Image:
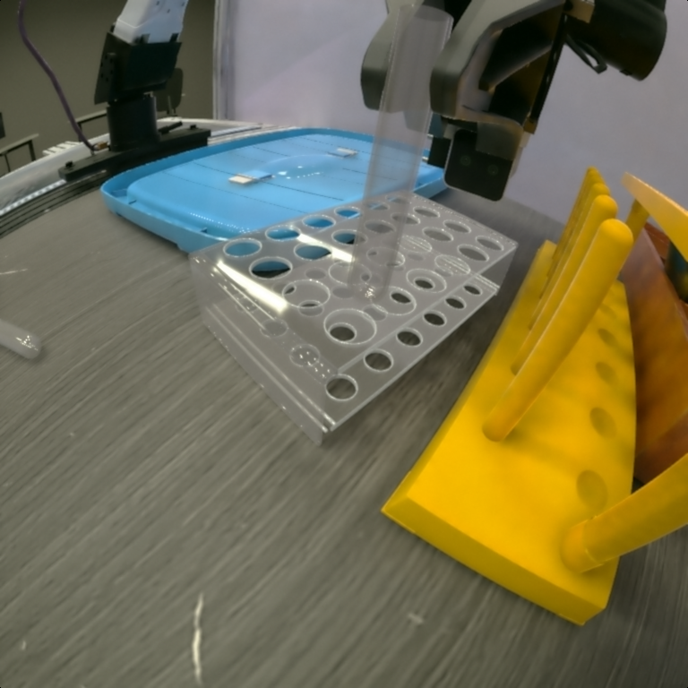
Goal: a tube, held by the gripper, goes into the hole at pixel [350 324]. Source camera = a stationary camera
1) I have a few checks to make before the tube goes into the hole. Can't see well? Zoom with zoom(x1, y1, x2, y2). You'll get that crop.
zoom(240, 180, 450, 390)
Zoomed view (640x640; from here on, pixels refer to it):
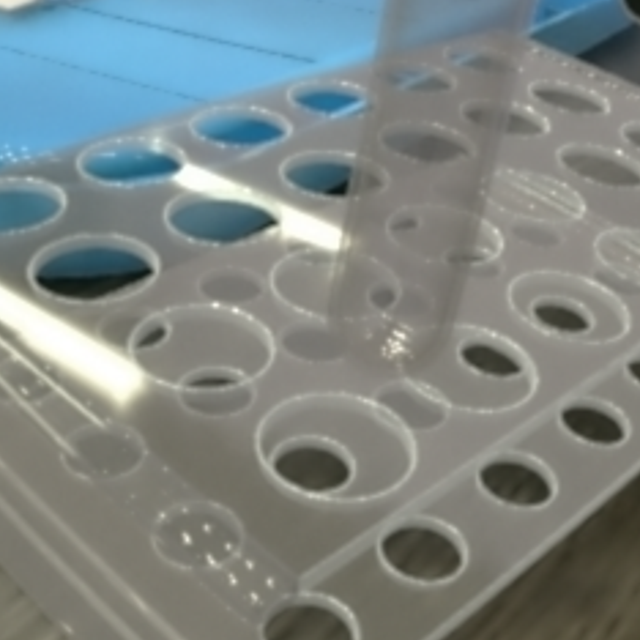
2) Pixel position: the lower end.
(378, 368)
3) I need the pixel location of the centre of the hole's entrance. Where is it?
(337, 442)
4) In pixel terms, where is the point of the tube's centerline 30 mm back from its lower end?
(447, 61)
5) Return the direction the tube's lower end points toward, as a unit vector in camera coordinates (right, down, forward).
[-0.15, 0.76, 0.63]
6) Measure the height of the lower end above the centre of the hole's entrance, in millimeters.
2.2 mm
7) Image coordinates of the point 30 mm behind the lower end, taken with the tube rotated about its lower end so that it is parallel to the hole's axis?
(428, 68)
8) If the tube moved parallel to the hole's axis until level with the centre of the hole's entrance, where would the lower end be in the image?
(375, 386)
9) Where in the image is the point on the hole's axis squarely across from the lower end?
(339, 423)
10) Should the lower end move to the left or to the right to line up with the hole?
left
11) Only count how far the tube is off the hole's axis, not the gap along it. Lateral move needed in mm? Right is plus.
-2.7 mm
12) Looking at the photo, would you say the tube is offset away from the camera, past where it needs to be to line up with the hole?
Yes
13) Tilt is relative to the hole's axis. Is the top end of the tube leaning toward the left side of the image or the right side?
Right side
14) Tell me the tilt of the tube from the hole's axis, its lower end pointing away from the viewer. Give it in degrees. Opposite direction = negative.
-5
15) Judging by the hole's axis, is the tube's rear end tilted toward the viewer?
no
